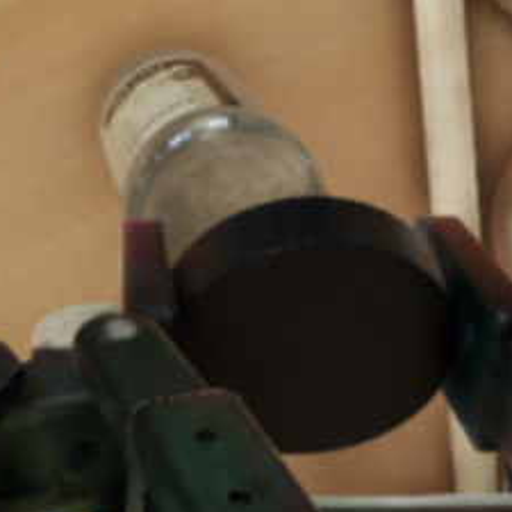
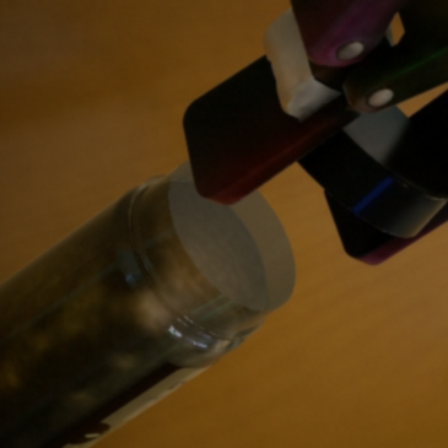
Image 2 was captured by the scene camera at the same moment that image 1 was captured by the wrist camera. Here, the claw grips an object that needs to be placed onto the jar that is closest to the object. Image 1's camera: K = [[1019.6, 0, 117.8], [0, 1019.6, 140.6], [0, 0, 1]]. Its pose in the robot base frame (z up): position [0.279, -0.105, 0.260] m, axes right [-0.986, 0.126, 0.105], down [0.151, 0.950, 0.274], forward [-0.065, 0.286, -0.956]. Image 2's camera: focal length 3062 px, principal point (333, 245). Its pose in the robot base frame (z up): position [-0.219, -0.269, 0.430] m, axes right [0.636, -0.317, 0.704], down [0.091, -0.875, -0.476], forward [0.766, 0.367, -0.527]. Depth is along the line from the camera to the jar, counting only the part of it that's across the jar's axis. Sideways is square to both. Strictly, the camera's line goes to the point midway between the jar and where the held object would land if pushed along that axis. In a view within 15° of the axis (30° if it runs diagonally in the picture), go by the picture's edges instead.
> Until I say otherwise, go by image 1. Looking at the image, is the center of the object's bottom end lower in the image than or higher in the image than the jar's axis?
Higher
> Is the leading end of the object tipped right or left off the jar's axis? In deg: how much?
Right, 5°
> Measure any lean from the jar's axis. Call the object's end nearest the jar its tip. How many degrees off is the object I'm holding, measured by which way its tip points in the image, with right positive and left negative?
5°
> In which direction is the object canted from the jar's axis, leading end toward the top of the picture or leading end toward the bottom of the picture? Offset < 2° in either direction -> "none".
Up
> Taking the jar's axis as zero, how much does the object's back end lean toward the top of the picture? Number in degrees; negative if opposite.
-17
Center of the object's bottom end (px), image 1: (299, 307)
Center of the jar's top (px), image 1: (243, 238)
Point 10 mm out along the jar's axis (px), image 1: (255, 259)
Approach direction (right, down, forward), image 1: [-0.10, -0.27, 0.96]
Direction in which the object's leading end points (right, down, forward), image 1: [0.00, -0.55, 0.84]
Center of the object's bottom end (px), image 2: (336, 159)
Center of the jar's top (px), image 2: (233, 233)
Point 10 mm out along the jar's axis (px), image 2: (267, 210)
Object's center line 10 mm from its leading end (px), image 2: (370, 123)
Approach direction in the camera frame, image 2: [-0.70, 0.48, 0.53]
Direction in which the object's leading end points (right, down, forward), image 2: [-0.66, 0.69, 0.30]
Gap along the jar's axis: 31.5 mm
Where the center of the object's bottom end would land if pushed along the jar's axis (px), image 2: (227, 235)
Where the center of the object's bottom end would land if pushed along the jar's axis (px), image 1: (252, 234)
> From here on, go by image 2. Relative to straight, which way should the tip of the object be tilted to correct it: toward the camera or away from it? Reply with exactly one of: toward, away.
away
